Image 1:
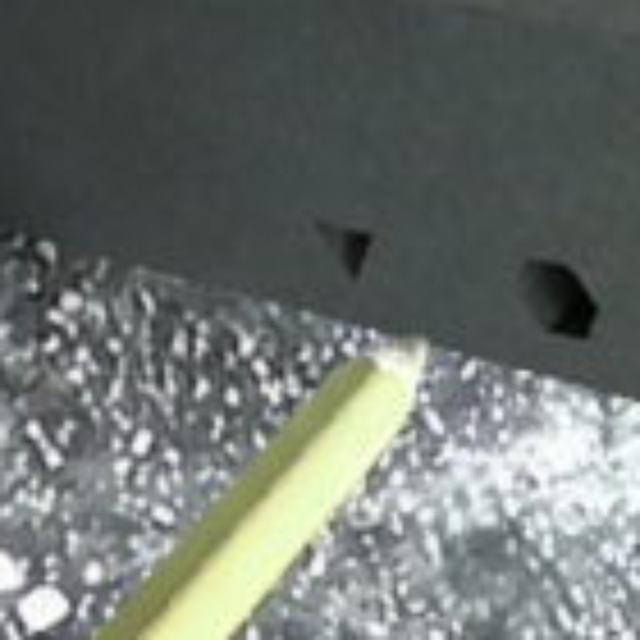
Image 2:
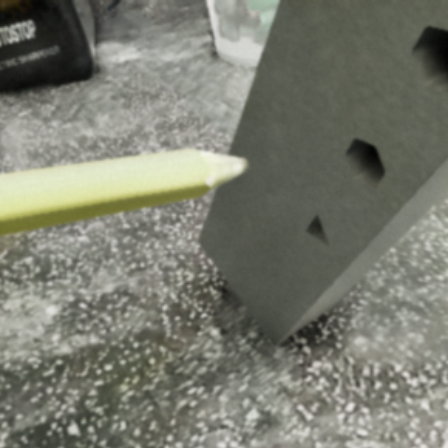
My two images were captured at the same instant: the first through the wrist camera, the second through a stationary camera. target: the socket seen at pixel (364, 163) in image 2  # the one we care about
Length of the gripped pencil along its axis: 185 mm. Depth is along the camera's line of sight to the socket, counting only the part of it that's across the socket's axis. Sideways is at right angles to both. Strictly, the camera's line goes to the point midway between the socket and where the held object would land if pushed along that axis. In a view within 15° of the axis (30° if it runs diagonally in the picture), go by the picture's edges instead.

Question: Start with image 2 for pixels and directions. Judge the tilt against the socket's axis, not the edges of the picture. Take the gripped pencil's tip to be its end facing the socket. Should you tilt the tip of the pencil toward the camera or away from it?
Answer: toward
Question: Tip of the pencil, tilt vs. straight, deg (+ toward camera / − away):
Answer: -9°
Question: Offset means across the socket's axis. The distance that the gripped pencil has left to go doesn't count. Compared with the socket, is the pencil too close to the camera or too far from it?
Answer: Too far
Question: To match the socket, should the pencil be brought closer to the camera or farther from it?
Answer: Closer
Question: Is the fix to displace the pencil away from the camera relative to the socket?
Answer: No
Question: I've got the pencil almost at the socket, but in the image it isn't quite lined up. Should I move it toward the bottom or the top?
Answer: bottom
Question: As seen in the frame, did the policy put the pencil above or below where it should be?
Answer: Above
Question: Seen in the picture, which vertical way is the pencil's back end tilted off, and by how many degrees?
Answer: Up, 13°
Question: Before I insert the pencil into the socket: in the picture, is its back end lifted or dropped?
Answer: Lifted
